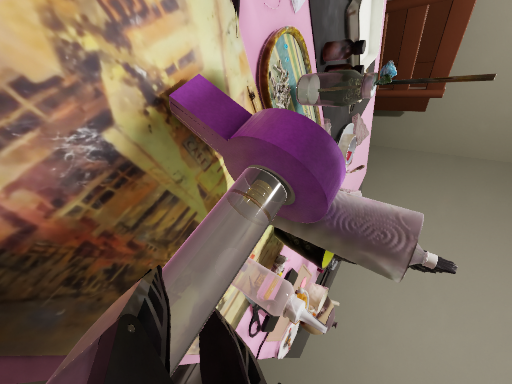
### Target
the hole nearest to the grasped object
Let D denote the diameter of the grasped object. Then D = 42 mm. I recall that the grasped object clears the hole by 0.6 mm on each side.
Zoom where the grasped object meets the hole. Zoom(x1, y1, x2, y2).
zoom(140, 90, 420, 370)
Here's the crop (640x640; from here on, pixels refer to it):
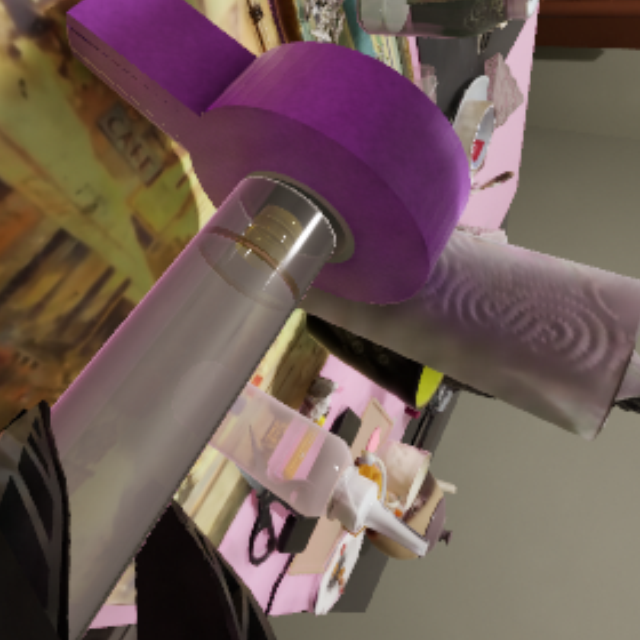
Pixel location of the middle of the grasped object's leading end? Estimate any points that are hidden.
(284, 219)
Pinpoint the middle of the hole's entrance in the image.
(295, 219)
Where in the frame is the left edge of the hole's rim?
(250, 186)
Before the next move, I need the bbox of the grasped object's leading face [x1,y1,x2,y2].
[237, 176, 335, 257]
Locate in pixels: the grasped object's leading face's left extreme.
(238, 185)
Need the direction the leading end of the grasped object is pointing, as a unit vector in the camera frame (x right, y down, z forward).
[0.54, -0.72, 0.42]
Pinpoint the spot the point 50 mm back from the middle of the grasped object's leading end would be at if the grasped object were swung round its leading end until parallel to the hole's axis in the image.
(200, 330)
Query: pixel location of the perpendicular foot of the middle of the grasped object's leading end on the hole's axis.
(288, 229)
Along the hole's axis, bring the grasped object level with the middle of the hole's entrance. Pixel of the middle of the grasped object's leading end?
(292, 209)
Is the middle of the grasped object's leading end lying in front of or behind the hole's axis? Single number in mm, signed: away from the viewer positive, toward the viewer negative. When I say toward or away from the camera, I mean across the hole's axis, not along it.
-5.0
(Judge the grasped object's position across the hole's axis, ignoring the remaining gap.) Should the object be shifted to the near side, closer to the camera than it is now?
No
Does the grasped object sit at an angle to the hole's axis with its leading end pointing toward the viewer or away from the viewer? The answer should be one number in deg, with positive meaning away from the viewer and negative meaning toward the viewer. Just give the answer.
1
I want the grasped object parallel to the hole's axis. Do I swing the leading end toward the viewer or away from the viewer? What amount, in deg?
Toward, 1°
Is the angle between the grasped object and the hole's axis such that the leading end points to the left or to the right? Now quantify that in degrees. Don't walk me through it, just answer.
0°
